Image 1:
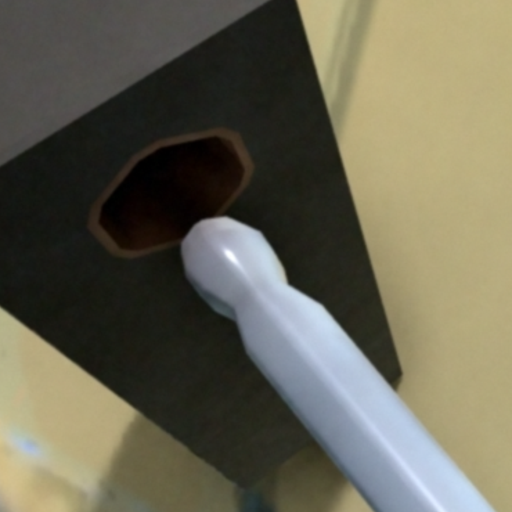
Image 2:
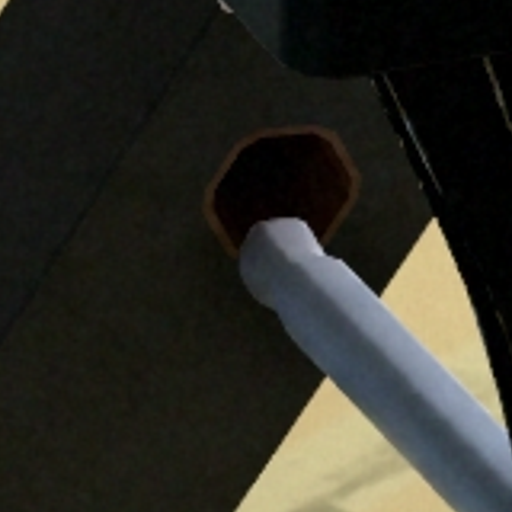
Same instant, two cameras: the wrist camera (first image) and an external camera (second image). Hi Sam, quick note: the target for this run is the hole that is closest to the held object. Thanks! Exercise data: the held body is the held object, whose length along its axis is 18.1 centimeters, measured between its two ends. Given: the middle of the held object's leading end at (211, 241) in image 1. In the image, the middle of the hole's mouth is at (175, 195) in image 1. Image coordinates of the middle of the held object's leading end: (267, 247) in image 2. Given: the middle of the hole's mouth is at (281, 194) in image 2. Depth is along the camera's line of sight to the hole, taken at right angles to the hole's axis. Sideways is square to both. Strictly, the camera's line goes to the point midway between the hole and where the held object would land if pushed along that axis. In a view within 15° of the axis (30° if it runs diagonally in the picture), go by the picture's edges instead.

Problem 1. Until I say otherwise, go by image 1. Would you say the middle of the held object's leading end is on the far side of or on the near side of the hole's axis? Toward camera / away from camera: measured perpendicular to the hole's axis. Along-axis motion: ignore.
Far side
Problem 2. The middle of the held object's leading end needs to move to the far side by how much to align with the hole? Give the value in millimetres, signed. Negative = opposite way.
-4
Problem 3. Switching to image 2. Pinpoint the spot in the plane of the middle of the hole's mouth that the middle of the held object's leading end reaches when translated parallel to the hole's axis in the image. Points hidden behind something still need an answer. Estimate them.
(258, 231)
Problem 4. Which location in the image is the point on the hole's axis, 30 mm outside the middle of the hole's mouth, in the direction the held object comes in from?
(390, 399)
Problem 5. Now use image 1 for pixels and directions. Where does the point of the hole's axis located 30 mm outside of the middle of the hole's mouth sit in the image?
(433, 509)
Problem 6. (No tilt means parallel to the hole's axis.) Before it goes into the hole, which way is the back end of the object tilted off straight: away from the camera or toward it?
The back end is tilted 10.7° toward the camera.
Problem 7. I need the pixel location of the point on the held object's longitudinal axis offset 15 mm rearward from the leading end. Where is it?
(323, 377)
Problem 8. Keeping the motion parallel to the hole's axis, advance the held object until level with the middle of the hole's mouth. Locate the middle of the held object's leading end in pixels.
(191, 216)
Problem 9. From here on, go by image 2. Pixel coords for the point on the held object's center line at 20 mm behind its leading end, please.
(360, 344)
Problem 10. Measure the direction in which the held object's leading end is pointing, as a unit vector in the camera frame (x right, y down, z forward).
[-0.39, -0.40, 0.83]
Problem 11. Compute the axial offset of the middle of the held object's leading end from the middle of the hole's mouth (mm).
2 mm
